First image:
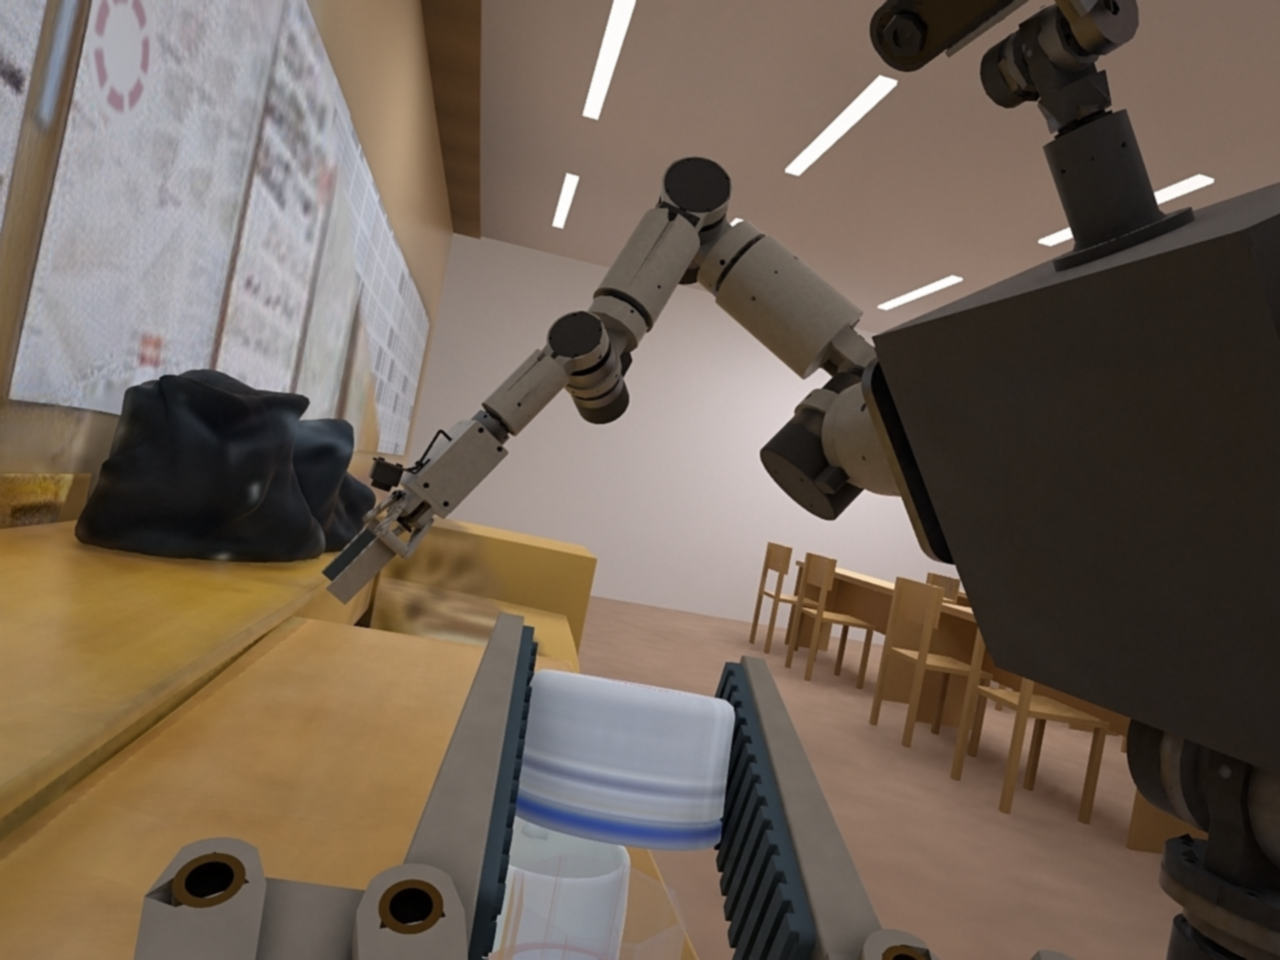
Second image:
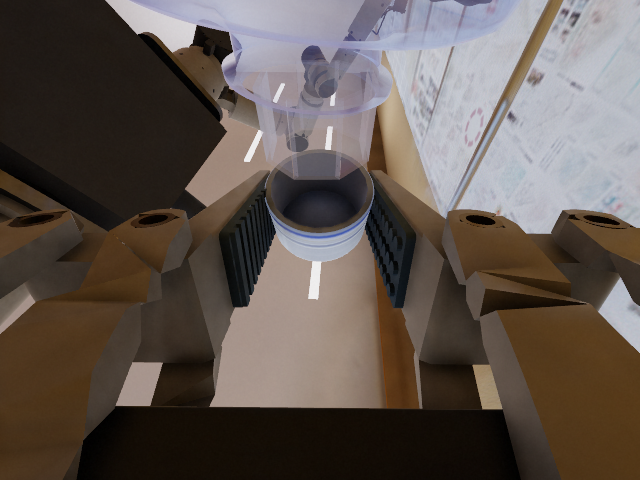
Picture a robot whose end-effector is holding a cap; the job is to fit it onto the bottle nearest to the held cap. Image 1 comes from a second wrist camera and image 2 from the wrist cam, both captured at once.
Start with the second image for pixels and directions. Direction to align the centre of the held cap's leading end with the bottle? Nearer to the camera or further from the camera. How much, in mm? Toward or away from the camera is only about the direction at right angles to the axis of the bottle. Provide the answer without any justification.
0.2 mm further
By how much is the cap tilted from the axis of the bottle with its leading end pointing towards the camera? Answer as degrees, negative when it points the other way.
12
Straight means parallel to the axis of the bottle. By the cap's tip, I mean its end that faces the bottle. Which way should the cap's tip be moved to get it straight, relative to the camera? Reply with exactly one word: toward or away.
away
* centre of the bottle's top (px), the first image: (597, 896)
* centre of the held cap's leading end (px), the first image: (611, 821)
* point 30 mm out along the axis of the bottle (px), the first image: (634, 706)
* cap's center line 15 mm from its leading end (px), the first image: (627, 721)
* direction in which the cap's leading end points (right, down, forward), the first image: [-0.16, 0.96, -0.22]
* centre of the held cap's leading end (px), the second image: (319, 186)
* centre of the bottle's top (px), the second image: (318, 150)
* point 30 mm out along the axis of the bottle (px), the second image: (319, 226)
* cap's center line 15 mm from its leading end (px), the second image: (319, 214)
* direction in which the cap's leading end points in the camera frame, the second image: [-0.01, -0.49, -0.87]
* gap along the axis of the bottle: 12.0 mm
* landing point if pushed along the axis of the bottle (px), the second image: (318, 151)
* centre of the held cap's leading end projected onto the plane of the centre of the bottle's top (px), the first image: (597, 897)
